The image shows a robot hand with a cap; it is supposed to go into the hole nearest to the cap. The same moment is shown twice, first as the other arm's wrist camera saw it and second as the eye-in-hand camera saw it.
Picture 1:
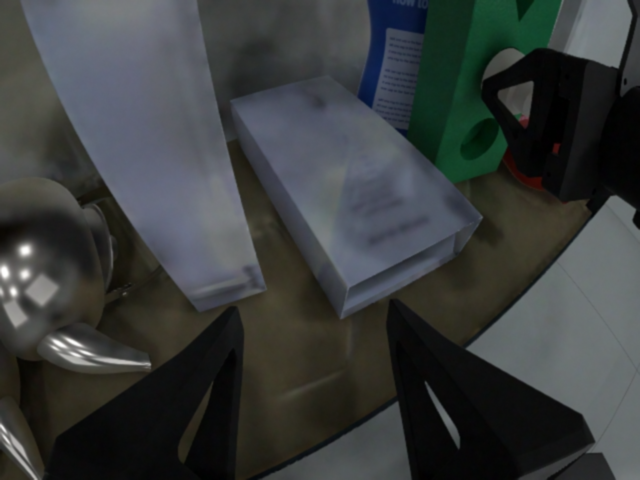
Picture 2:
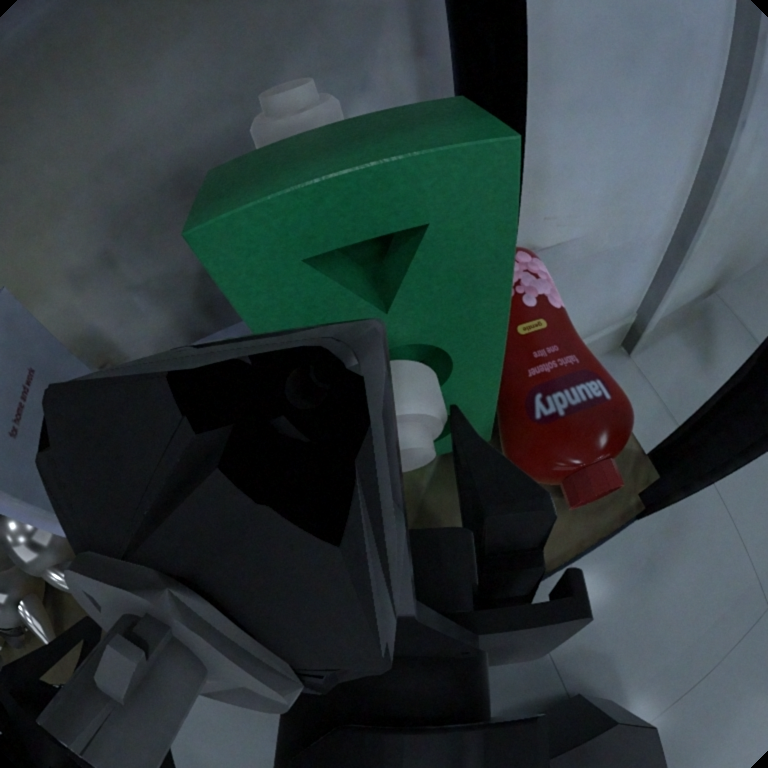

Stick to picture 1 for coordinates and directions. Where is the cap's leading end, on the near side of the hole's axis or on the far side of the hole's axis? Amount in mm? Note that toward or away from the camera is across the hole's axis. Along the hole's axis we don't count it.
9.0 mm to the near side

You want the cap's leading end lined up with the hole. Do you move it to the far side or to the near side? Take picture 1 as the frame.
Far side
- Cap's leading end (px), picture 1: (503, 76)
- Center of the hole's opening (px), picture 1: (503, 74)
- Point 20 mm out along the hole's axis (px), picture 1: (521, 87)
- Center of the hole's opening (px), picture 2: (405, 377)
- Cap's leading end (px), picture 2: (388, 391)
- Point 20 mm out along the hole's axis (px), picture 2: (415, 415)
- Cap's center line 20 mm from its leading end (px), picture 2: (397, 432)
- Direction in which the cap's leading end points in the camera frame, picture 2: [-0.18, -0.83, 0.53]
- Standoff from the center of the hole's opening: 6.7 mm
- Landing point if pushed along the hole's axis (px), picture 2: (385, 379)
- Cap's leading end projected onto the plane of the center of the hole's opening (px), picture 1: (496, 71)
